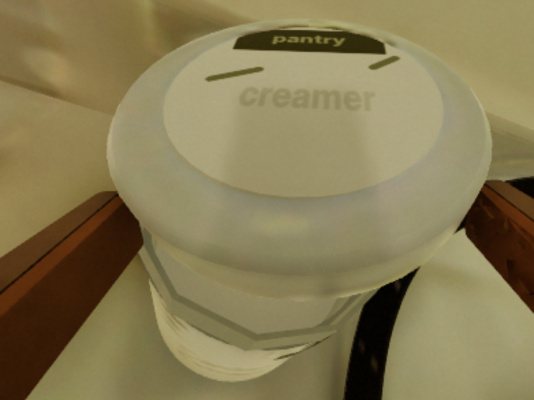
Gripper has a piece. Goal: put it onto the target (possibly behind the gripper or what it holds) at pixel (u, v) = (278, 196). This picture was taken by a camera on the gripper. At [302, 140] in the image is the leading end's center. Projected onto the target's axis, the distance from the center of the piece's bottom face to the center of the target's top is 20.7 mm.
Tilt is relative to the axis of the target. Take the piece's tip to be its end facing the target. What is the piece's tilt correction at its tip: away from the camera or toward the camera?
The tip needs 6.7° toward the camera.

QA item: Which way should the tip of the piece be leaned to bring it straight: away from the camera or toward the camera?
The tip should be leaned 6.7° toward the camera.

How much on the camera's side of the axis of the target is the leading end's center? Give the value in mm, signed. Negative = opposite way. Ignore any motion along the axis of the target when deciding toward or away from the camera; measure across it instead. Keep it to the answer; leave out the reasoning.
-5.8

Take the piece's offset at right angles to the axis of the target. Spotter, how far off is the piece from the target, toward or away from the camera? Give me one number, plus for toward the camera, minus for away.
-5.8 mm

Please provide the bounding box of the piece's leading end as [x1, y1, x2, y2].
[136, 58, 468, 303]

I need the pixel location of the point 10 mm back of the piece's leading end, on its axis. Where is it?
[301, 112]

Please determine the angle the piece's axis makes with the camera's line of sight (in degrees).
45.8

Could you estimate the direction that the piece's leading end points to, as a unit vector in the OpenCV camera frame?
[0.01, 0.67, 0.75]

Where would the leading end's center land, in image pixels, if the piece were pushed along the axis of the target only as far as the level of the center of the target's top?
[281, 182]
